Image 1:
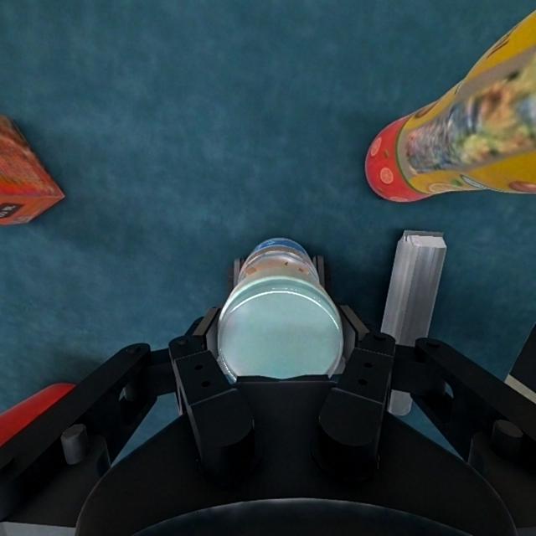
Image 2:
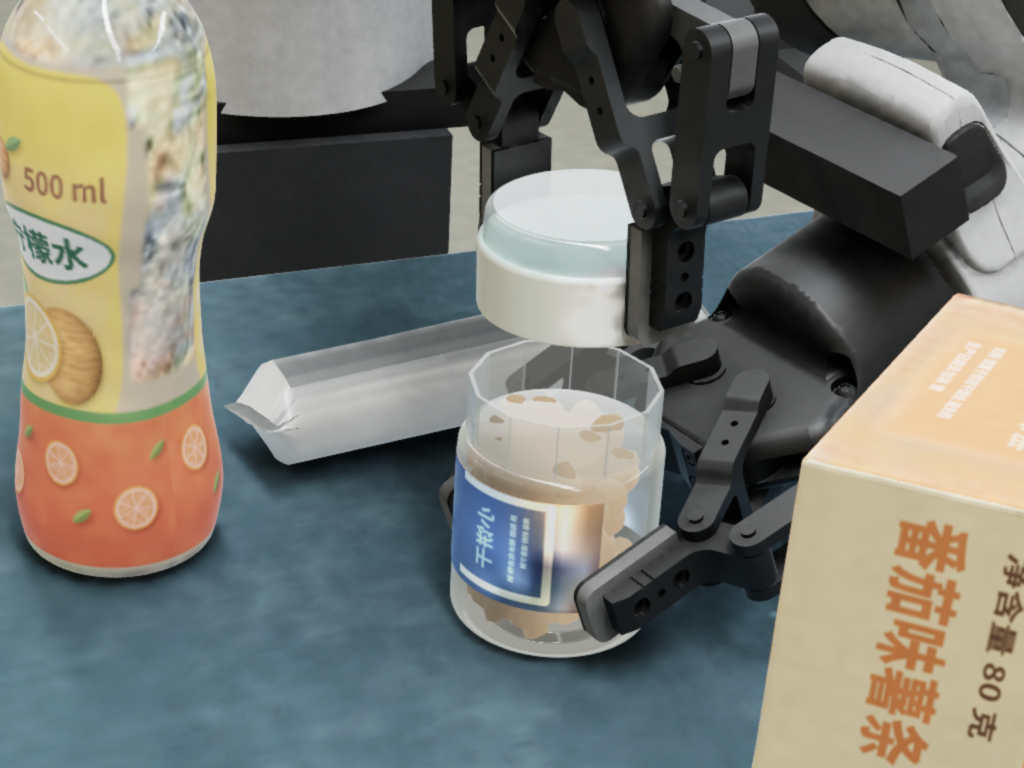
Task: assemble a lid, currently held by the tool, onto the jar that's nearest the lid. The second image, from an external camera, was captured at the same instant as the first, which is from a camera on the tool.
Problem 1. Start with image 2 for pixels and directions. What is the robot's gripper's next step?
Shift the lid 5 mm left and 4 mm toward the camera. Then guide it straight on.
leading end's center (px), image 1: (278, 320)
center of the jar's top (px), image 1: (278, 296)
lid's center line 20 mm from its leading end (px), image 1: (279, 335)
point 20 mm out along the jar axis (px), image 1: (278, 307)
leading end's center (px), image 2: (585, 301)
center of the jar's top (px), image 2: (565, 380)
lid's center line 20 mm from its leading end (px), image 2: (587, 241)
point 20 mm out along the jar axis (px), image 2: (569, 323)
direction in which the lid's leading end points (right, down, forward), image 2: [-0.02, 0.90, 0.44]
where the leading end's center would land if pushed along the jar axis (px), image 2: (581, 375)
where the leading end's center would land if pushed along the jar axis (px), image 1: (278, 304)

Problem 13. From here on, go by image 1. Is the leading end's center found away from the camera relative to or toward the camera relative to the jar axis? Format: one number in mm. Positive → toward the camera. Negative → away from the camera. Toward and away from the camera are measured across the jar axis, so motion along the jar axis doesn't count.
-6

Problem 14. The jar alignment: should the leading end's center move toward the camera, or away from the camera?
toward

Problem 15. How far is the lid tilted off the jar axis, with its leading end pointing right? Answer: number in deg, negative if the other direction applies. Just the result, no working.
-1

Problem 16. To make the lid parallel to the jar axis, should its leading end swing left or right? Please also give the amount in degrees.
1 degree right
